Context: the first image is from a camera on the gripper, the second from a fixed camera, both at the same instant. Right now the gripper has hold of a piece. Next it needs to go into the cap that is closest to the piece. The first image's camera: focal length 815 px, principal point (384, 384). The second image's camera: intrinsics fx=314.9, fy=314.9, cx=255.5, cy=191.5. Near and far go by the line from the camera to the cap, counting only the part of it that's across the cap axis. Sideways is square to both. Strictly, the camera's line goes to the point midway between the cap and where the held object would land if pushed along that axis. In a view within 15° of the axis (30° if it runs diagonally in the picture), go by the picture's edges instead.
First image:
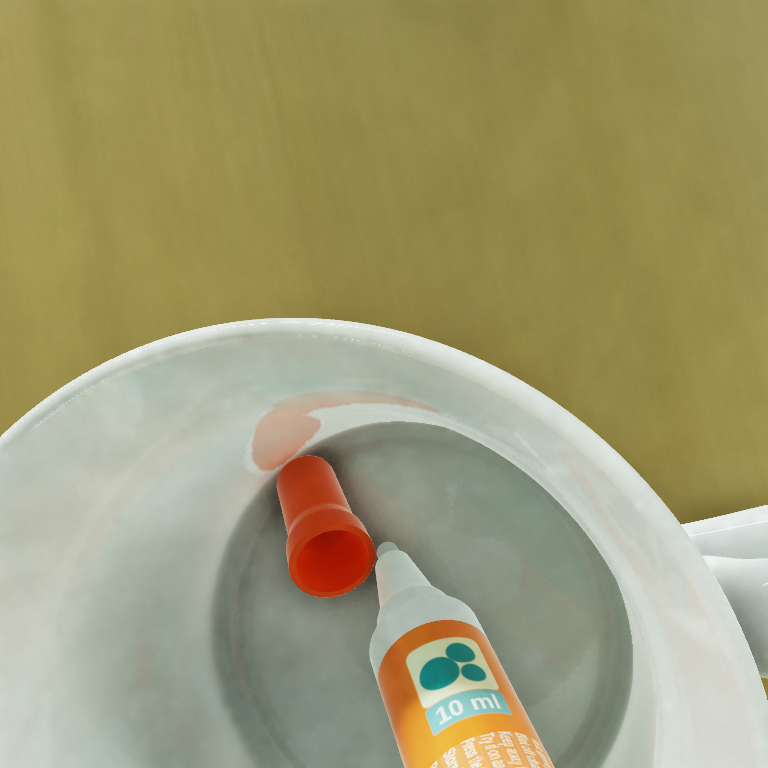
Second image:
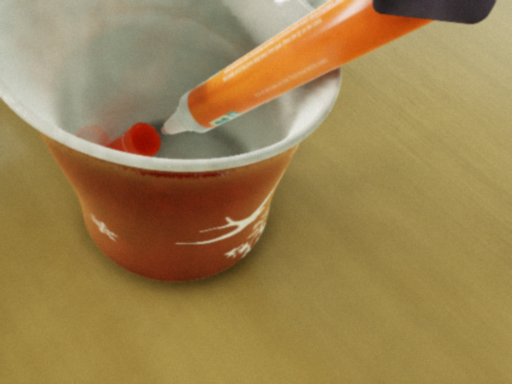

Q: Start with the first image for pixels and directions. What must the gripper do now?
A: Swing the piece's rear end 2.7° away from the camera, pivoting on its leading end. Shift the piece 9 mm left. Then push it straight in.
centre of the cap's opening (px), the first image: (332, 561)
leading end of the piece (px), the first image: (385, 548)
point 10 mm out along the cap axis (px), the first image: (345, 598)
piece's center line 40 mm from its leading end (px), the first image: (457, 720)
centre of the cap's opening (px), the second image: (145, 139)
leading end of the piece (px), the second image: (163, 131)
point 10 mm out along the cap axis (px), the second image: (158, 133)
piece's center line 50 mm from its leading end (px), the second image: (239, 88)
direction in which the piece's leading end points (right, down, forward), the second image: [-0.73, 0.17, 0.66]
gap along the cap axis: 2 mm
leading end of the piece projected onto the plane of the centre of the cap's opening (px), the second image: (161, 132)
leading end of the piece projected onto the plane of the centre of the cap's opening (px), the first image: (382, 541)
